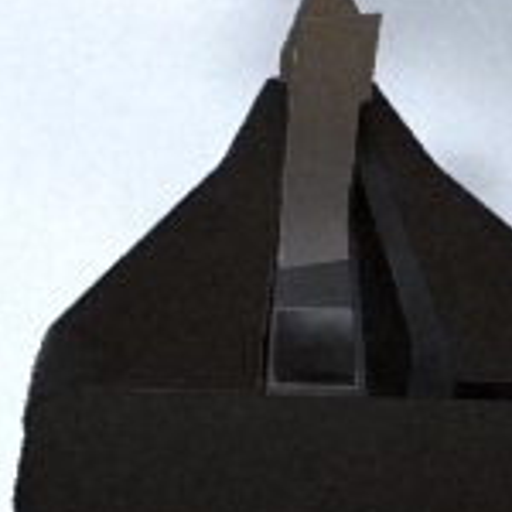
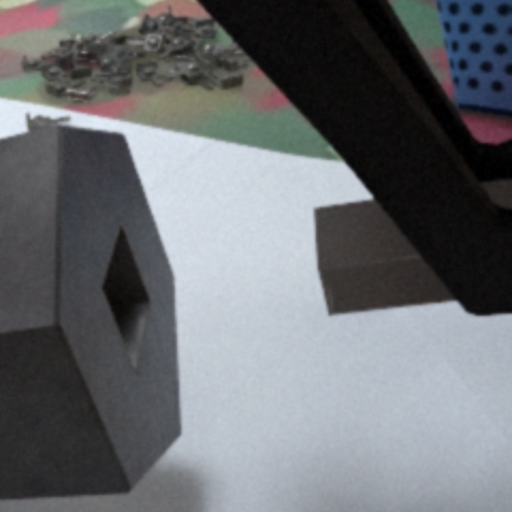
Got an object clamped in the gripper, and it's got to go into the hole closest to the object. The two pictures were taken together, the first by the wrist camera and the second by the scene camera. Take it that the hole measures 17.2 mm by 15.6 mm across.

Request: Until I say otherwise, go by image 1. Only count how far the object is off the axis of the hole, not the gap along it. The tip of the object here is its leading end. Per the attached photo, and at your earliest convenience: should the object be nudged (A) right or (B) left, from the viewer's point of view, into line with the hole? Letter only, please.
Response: A
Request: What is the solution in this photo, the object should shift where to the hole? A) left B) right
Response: B
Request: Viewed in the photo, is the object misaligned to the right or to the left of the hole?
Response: Left
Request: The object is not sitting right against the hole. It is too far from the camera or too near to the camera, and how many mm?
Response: Too far from the camera, by 2 mm.
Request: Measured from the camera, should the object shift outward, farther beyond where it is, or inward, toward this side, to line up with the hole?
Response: Inward
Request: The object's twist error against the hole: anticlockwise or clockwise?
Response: The twist error is anticlockwise.
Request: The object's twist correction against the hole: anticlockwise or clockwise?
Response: The twist correction is clockwise.
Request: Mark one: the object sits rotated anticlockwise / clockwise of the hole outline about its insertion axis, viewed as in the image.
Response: anticlockwise
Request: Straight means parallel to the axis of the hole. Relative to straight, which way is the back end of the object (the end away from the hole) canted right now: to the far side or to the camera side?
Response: Far side
